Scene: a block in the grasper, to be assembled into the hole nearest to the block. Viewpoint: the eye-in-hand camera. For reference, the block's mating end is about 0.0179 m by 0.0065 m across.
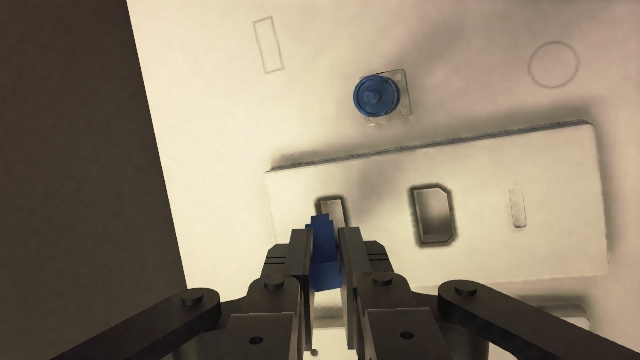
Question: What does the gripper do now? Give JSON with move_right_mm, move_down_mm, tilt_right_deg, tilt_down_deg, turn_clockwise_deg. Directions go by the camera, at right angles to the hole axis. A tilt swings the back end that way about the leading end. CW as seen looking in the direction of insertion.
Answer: {"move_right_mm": 0.0, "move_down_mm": -0.3, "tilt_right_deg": -15, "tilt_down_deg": -11, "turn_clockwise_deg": 2}
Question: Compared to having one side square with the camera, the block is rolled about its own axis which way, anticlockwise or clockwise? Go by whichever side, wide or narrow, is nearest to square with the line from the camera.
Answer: Anticlockwise
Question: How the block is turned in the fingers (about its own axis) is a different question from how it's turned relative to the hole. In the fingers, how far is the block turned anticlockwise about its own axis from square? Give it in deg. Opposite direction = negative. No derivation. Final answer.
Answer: 11
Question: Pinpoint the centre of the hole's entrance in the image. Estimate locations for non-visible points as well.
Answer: [334, 226]
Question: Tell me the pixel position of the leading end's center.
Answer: [325, 236]
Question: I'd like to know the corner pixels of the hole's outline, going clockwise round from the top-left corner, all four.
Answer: [319, 202], [341, 199], [349, 250], [327, 251]
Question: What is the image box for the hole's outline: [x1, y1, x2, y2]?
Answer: [319, 199, 349, 251]
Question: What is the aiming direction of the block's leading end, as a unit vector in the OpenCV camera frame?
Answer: [0.00, -0.35, 0.94]
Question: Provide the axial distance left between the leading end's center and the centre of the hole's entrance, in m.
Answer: 0.0133
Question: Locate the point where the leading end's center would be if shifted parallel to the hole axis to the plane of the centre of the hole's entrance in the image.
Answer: [334, 227]
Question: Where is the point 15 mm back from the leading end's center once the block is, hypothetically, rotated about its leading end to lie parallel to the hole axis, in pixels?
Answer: [313, 249]
